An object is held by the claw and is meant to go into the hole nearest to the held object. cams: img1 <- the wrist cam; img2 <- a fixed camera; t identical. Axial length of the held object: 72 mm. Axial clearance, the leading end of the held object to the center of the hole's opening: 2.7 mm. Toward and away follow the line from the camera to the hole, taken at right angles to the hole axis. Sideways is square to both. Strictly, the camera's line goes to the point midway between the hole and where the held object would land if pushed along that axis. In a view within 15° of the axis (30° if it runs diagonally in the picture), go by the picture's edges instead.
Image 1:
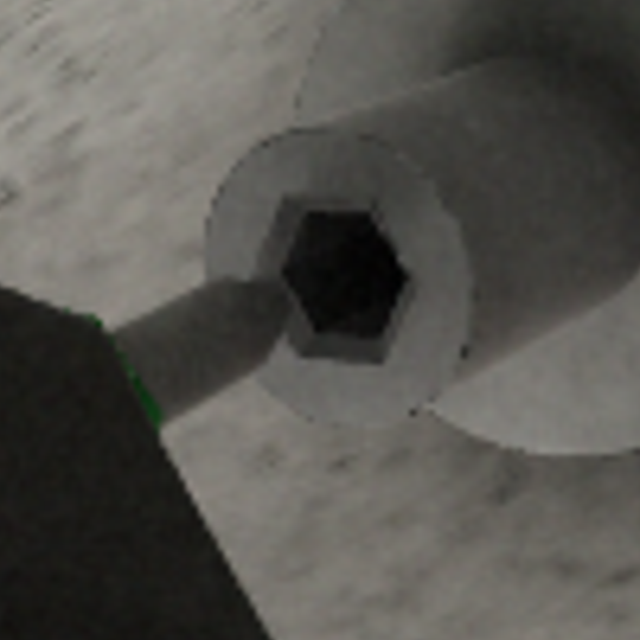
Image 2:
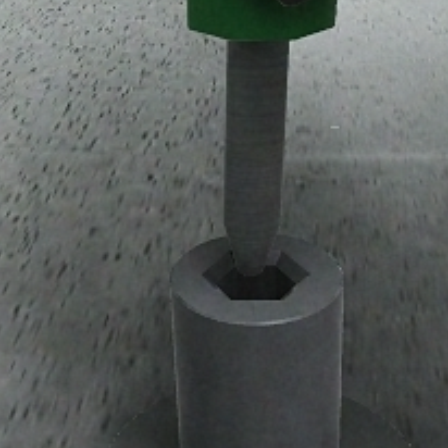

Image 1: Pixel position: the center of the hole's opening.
(333, 278)

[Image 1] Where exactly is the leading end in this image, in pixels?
(273, 302)

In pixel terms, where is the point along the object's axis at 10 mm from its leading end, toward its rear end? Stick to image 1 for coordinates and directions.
(210, 338)

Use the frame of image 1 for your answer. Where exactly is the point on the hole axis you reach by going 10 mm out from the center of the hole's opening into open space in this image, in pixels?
(262, 311)

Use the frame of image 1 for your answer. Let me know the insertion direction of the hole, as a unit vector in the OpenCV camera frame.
[0.57, -0.13, 0.81]

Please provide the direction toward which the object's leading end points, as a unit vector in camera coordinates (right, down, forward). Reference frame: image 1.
[0.50, -0.14, 0.85]

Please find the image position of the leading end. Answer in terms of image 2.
(250, 271)

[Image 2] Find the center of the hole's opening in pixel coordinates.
(255, 274)

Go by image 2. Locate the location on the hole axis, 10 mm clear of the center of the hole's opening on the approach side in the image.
(254, 206)

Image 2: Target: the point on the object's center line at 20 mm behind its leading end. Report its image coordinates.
(255, 121)

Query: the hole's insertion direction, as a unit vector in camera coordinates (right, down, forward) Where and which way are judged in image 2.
[0.10, 0.87, 0.48]

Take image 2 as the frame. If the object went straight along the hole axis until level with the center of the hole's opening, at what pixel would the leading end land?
(250, 289)

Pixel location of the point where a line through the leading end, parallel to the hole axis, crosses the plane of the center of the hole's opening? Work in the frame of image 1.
(292, 294)

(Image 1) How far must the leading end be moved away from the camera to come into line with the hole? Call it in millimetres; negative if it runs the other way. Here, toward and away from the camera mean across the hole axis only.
-3.7

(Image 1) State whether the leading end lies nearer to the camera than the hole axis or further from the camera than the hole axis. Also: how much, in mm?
3.7 mm further

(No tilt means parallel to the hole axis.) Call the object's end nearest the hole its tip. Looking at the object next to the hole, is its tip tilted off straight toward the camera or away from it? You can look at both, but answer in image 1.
Its tip is tilted off away from the camera.
